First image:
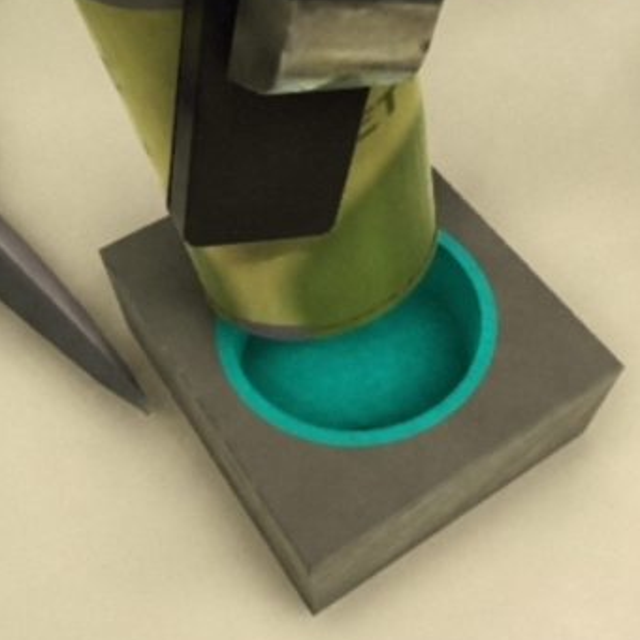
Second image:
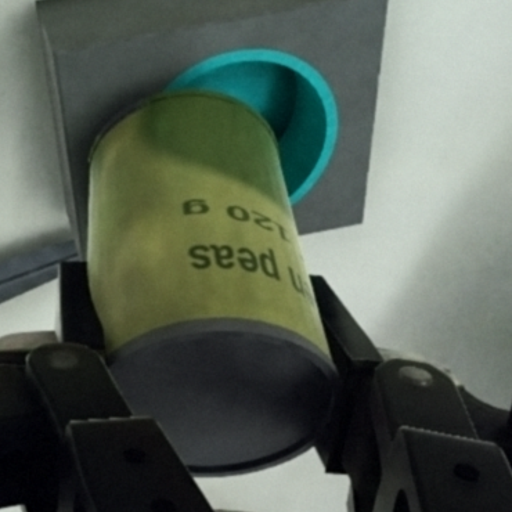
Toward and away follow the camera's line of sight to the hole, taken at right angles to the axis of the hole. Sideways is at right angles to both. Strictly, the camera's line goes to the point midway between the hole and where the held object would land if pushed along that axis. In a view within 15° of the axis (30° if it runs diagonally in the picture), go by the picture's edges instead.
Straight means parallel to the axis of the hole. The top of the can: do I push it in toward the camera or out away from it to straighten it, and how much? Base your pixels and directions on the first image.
In toward the camera, 6 degrees

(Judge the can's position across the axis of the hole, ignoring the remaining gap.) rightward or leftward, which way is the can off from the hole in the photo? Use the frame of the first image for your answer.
leftward

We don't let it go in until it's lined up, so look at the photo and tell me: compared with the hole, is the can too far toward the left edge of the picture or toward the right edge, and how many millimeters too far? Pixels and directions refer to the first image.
Toward the left edge, 7 mm

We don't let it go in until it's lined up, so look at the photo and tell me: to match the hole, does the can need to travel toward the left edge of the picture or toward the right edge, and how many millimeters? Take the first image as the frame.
Toward the right edge, 7 mm

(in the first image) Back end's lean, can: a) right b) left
b

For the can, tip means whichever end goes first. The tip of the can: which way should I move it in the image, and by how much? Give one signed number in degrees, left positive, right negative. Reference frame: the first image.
11°

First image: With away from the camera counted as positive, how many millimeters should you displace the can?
-12 mm

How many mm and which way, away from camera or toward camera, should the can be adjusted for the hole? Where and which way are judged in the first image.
12 mm toward the camera.
